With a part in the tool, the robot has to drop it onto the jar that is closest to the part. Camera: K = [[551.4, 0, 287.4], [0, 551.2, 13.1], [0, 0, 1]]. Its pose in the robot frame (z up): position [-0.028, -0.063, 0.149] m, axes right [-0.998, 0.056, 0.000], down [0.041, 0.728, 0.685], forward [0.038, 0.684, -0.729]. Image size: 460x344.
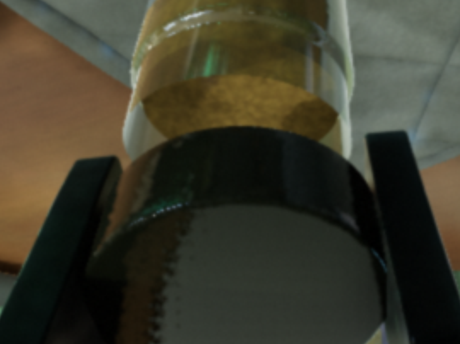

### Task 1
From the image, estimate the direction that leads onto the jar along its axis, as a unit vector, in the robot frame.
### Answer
[0.00, 0.00, -1.00]
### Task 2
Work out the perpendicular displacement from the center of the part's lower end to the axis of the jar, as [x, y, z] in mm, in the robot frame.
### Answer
[1.2, -3.3, 0.0]
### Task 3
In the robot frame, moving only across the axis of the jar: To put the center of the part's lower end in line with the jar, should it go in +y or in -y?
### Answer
-y
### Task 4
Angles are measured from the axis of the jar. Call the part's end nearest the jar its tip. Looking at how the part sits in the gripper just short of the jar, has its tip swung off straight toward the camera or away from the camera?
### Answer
Its tip has swung 14° away from the camera.
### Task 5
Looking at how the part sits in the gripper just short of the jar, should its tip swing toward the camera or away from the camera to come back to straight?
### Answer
Its tip should swing 14° toward the camera.
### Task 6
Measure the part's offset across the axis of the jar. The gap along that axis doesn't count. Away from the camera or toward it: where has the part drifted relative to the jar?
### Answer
Away from it
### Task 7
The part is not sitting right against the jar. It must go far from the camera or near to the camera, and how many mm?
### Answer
Near to the camera, by 3.1 mm.
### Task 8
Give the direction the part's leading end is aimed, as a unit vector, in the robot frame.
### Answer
[0.05, 0.23, -0.97]
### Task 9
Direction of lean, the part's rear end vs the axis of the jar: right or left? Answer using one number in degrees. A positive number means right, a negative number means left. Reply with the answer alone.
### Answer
+1
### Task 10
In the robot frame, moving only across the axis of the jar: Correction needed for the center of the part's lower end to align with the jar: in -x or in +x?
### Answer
+x
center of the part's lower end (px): x=242, y=228
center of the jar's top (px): x=241, y=107
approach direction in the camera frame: [0.00, -0.68, 0.73]
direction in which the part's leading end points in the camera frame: [-0.04, -0.50, 0.87]
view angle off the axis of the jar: 53 degrees
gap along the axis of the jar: 21.8 mm
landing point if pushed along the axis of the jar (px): x=249, y=117
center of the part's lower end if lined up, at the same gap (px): x=232, y=218
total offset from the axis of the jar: 3.5 mm
